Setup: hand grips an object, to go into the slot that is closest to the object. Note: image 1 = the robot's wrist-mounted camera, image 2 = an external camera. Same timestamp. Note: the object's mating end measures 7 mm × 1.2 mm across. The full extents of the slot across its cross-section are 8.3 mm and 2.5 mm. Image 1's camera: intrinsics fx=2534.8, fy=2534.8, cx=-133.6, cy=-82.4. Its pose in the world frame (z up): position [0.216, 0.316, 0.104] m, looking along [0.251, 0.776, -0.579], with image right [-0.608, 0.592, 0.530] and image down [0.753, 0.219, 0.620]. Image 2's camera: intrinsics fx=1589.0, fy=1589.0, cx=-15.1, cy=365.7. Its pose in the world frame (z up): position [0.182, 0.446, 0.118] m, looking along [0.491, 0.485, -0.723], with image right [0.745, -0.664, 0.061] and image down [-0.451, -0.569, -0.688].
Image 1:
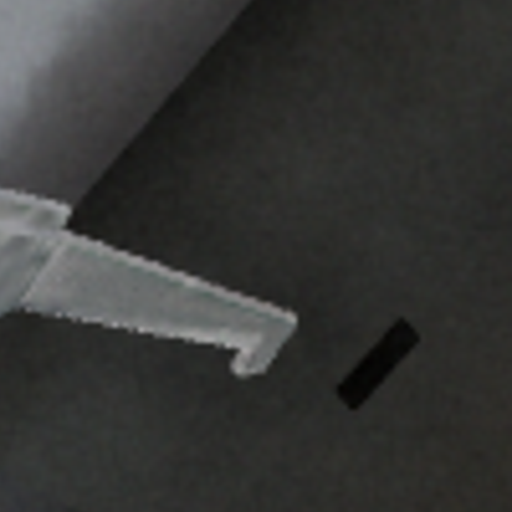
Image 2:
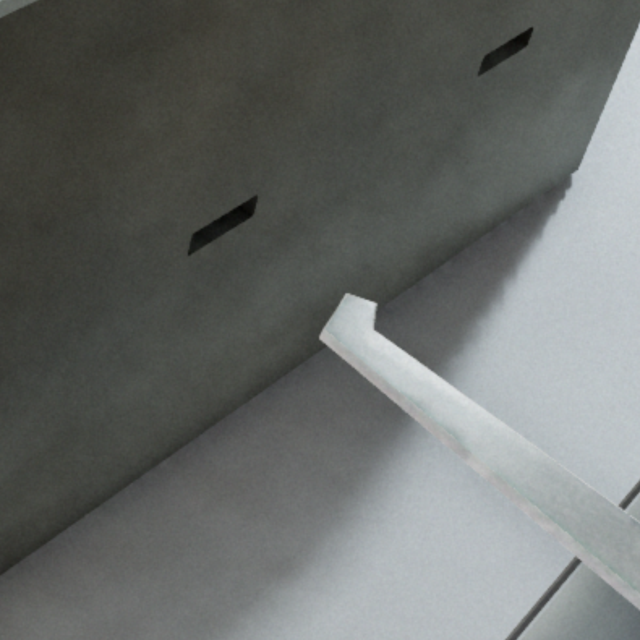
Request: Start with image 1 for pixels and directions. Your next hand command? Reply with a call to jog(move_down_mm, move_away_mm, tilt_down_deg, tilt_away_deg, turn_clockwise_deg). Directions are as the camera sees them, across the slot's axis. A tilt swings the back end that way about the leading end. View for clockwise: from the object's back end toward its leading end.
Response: jog(0.1, -3.1, 0, -3, -1)
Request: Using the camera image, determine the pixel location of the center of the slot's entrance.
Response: (377, 364)
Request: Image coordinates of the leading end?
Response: (279, 344)
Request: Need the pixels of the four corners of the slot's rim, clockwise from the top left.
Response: (401, 315), (422, 338), (353, 413), (333, 390)
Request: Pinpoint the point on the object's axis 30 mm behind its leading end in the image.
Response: (53, 300)
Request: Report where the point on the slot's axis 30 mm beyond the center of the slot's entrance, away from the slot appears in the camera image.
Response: (191, 329)
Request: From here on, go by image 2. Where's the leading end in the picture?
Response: (328, 308)
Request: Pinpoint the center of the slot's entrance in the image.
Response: (223, 224)
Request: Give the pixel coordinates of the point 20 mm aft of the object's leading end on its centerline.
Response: (530, 456)
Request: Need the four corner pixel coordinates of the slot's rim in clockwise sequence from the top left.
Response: (191, 234), (258, 193), (253, 215), (187, 256)
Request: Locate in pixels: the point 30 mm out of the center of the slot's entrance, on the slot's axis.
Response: (518, 435)
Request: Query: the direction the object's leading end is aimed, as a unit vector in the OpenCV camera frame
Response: [-0.68, -0.59, 0.44]
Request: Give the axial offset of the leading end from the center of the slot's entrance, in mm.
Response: 10.8 mm
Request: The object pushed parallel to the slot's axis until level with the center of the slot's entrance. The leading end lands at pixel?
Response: (231, 239)
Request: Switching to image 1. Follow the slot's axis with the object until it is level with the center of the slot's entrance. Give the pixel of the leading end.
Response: (342, 356)
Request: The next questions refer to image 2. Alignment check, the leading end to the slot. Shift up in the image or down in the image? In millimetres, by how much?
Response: up, 0.6 mm
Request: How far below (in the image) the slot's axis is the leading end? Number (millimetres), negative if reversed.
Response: 0.6
